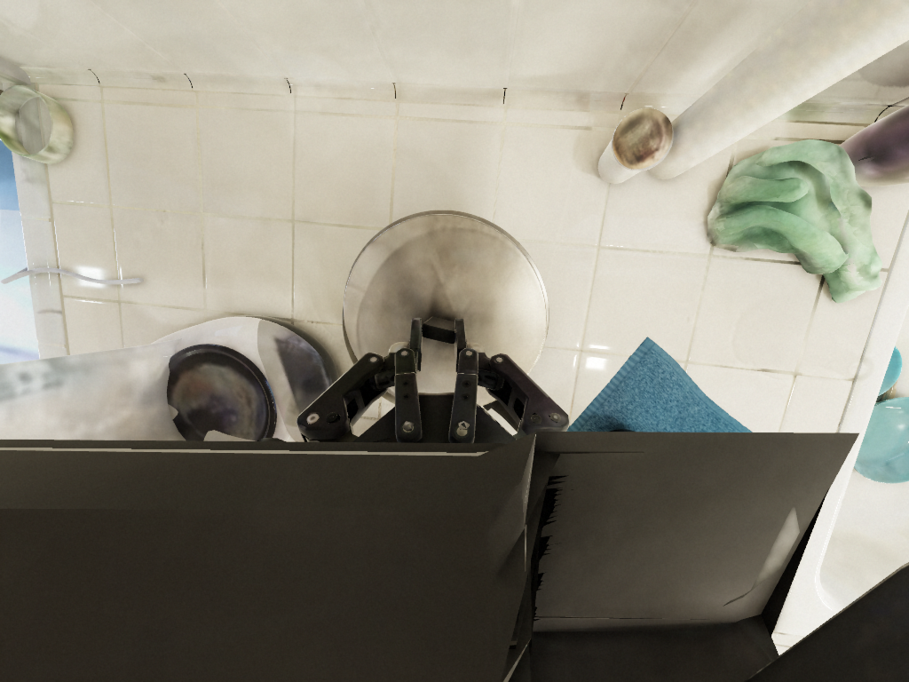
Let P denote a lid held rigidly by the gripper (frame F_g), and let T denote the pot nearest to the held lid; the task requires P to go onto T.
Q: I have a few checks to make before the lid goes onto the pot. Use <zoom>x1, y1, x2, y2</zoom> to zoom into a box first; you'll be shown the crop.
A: <zoom>280, 100, 630, 450</zoom>
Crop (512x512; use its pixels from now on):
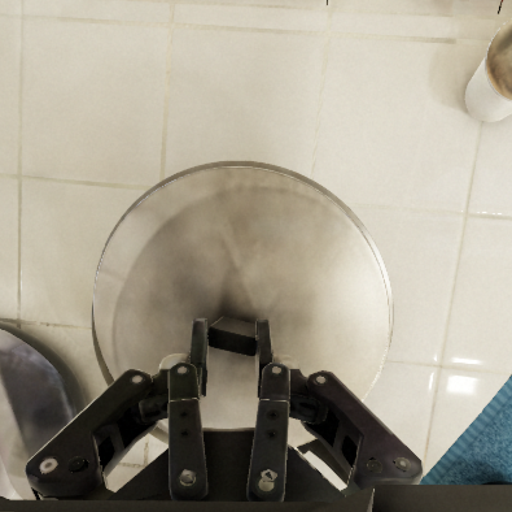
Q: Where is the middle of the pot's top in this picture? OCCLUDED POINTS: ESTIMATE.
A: (221, 329)
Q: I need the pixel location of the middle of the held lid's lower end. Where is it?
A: (240, 323)
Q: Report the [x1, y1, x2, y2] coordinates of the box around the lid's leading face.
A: [94, 161, 393, 453]
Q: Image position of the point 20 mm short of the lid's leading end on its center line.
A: (236, 332)
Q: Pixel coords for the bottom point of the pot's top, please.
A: (223, 459)
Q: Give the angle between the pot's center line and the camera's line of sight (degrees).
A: 10.8
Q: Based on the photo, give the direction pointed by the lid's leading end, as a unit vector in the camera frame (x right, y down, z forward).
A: [0.07, -0.32, 0.95]
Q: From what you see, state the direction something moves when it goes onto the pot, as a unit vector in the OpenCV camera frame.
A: [0.08, -0.15, 0.99]
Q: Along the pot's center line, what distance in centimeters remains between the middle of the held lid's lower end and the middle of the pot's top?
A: Can't tell exactly when looking along the axis: probably 1.20 to 4.00 cm. A side view would settle it.
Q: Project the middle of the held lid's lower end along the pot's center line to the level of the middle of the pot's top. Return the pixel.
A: (243, 321)
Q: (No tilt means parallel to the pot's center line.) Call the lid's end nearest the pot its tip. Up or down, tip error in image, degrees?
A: Up 9.9°
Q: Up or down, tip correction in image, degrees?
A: Down 9.9°
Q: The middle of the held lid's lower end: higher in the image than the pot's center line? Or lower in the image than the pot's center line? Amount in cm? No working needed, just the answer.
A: 0.52 cm higher
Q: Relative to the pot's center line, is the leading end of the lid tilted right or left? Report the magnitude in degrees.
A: 0.4 degrees left
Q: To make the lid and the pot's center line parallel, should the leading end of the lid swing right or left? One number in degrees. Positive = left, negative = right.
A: -0.4
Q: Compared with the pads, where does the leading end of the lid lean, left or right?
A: Right
